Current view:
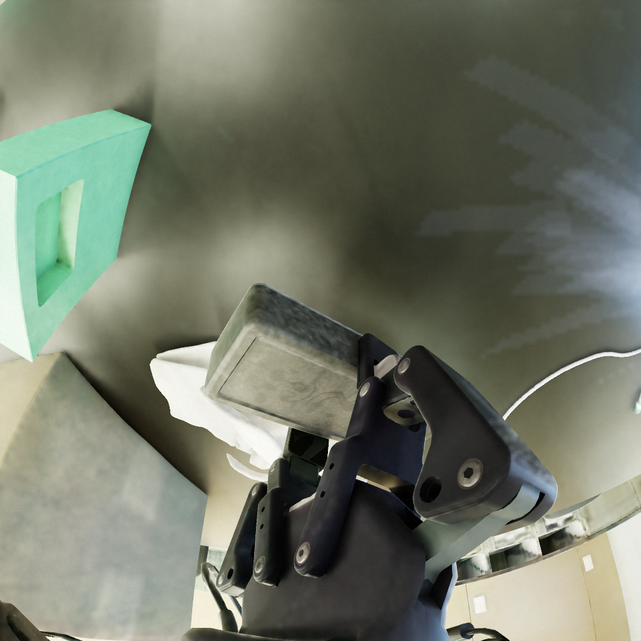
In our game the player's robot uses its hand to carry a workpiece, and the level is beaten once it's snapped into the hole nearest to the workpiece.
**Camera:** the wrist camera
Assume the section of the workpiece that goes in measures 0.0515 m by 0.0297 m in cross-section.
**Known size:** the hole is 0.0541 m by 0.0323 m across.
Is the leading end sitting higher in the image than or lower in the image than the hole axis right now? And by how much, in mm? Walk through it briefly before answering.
Leading end at (224, 337), hole at (57, 244)
Gap along the axis ≈ 88.3 mm
Pushed straight in, it lands at (53, 257)
Its miss has a component of 13.0 px down in the image
Scale that way ≈ 2.29 px/mm
Offset = 13.0 / 2.29 = 5.7 mm
So: lower, 5.7 mm
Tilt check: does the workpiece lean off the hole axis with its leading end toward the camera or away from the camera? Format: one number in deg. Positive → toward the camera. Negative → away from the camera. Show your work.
If it were straight, the workpiece would be seen about 94° from end-on
It's seen about 99° from end-on
Its tail end leans 99 - 94 = 5° away from the camera, so its leading end points toward the camera
So: +5
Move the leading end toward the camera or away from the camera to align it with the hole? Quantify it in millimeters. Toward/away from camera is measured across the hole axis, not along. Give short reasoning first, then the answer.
Leading end at (224, 337), hole at (57, 244)
Gap along the axis ≈ 88.3 mm
Pushed straight in, it lands at (53, 257)
Its miss has a component of 1.9 px away from the camera
Scale that way ≈ 1.0 px/mm
Offset = 1.9 / 1.0 = 1.9 mm
So: toward, 1.9 mm
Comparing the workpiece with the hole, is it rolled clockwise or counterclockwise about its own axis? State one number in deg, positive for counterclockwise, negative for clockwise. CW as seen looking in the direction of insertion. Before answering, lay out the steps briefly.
Across its leading end, its midline runs from (205, 370) to (250, 297)
Matched to the hole, that would run from (206, 367) to (249, 300)
So it's rolled about 6° clockwise
So: -6
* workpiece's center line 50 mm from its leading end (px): (320, 378)
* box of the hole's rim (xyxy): [35, 177, 85, 310]
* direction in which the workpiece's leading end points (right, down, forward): [-0.82, -0.42, -0.40]
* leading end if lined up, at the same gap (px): (230, 325)
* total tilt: 5°
